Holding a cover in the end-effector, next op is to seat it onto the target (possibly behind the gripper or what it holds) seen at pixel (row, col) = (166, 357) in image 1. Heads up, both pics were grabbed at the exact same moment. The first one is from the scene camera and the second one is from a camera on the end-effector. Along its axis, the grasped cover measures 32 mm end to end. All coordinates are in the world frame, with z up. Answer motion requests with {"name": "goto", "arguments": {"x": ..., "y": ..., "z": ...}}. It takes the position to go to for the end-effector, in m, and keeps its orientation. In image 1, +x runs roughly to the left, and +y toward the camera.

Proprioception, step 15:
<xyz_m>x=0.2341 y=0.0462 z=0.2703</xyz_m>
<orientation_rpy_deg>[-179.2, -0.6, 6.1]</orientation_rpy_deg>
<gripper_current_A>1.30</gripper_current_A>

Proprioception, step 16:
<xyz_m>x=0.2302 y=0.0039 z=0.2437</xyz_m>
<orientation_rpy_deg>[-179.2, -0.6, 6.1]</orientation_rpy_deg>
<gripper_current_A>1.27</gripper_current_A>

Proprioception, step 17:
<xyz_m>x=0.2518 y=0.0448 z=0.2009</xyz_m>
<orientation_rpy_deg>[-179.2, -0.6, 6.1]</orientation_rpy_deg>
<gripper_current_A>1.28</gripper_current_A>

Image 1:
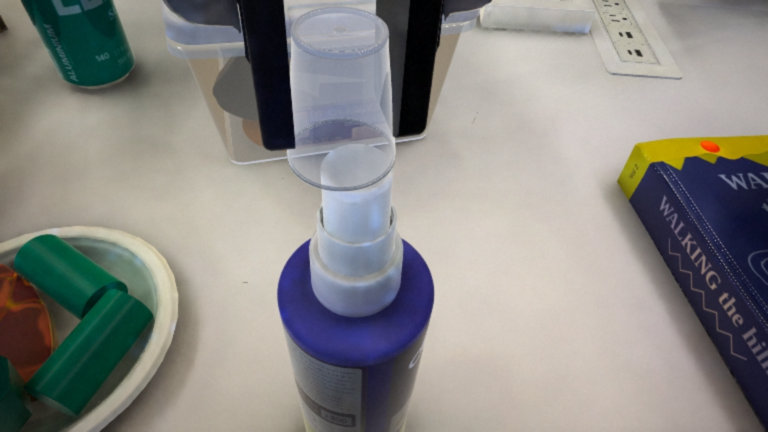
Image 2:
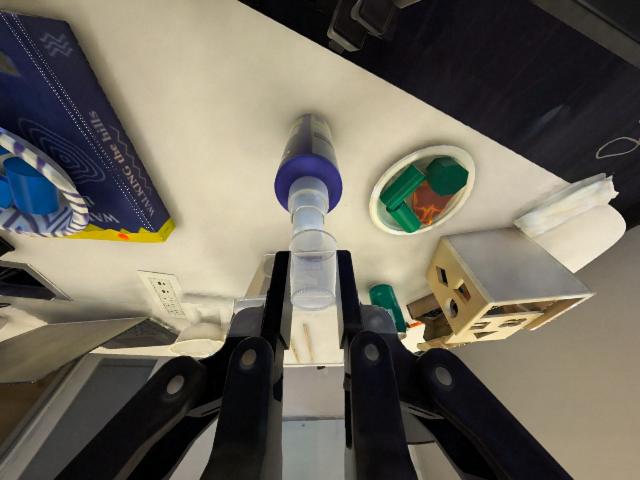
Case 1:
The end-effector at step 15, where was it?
x=0.2341 y=0.0462 z=0.2703
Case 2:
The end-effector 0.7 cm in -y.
{"name": "goto", "arguments": {"x": 0.2518, "y": 0.0378, "z": 0.2009}}
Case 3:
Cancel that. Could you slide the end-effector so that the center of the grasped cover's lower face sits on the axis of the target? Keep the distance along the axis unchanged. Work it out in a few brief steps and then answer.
Now at x=0.2518 y=0.0448 z=0.2009
Move by x=-0.0035 y=0.0025 z=0.0000
x: 0.2518 - 0.0035 = 0.2483
y: 0.0448 + 0.0025 = 0.0473
z: 0.2009 + 0.0000 = 0.2009
Answer: {"name": "goto", "arguments": {"x": 0.2483, "y": 0.0473, "z": 0.2009}}
